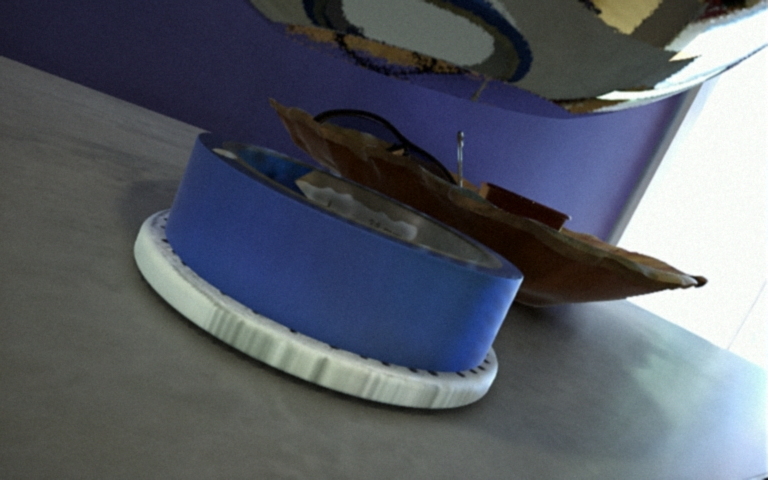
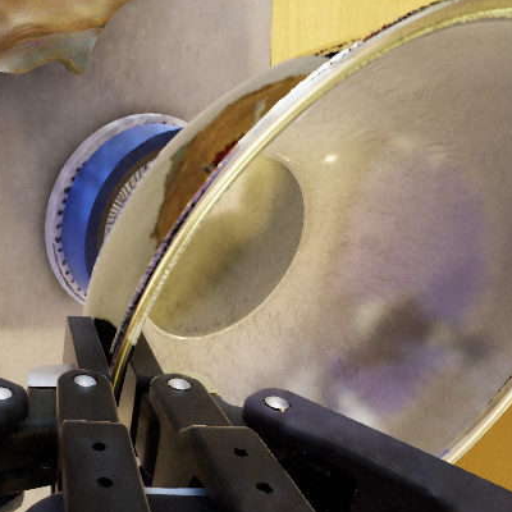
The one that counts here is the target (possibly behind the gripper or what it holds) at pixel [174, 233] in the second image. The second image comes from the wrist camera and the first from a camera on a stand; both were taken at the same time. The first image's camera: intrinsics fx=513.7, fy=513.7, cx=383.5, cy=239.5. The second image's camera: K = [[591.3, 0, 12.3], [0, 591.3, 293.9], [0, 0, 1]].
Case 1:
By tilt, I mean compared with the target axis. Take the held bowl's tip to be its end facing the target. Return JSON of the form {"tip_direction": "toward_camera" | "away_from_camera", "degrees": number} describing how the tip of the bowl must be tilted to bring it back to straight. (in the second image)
{"tip_direction": "away_from_camera", "degrees": 3}

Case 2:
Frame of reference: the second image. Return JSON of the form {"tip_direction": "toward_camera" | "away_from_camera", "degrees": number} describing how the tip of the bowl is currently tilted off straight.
{"tip_direction": "toward_camera", "degrees": 3}

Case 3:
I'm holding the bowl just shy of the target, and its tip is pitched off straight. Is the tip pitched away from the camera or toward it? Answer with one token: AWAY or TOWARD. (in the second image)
TOWARD

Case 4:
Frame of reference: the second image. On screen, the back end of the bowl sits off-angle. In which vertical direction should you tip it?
Up

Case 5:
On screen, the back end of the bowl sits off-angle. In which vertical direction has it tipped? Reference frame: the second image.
Down

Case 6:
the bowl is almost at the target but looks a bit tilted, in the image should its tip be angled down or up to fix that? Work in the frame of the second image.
its tip should be angled down.

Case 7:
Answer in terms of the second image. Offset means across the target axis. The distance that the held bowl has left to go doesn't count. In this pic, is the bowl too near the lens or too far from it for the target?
Too near

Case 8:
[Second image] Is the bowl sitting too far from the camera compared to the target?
No
